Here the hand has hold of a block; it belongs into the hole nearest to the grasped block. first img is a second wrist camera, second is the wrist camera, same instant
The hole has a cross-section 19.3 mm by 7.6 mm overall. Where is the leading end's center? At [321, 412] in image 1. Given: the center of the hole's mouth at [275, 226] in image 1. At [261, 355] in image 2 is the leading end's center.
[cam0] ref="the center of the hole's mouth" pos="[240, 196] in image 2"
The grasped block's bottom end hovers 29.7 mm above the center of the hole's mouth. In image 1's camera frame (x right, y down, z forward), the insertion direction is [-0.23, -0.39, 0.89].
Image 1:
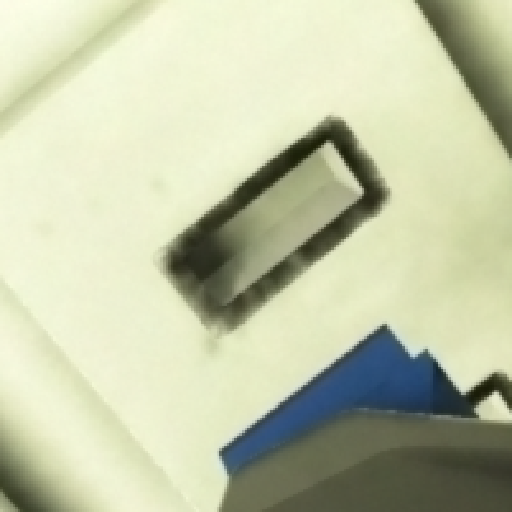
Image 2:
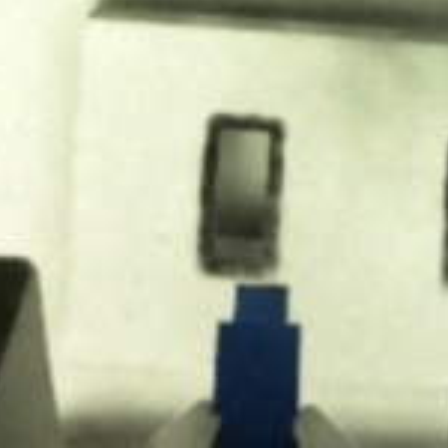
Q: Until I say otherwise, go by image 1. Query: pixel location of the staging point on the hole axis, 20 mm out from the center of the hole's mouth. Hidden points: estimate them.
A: [341, 277]
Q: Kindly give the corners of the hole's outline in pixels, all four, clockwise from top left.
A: [180, 257], [330, 138], [368, 195], [222, 312]
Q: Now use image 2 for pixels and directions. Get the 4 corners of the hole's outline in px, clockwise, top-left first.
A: [219, 128], [271, 131], [262, 265], [210, 261]
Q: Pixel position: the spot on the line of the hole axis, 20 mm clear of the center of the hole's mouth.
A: [233, 246]
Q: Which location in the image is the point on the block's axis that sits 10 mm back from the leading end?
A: [258, 405]
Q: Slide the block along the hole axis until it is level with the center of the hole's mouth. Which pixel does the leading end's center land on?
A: [267, 264]
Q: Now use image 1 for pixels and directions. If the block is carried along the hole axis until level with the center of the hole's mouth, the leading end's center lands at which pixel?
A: [227, 316]
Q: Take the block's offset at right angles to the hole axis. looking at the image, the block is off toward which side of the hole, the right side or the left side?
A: the left side
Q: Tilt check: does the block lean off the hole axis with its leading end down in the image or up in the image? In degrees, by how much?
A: 4° up
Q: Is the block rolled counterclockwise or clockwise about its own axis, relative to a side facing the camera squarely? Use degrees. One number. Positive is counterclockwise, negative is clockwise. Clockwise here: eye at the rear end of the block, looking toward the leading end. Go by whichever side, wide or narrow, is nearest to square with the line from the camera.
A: 9
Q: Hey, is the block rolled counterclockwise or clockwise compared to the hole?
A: Counterclockwise
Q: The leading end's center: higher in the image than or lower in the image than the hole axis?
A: Lower
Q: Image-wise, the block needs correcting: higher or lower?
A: Higher
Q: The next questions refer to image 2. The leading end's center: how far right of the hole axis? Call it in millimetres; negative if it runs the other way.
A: 4.8
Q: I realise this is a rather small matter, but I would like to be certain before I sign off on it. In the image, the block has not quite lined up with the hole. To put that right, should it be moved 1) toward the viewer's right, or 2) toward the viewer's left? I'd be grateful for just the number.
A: 2
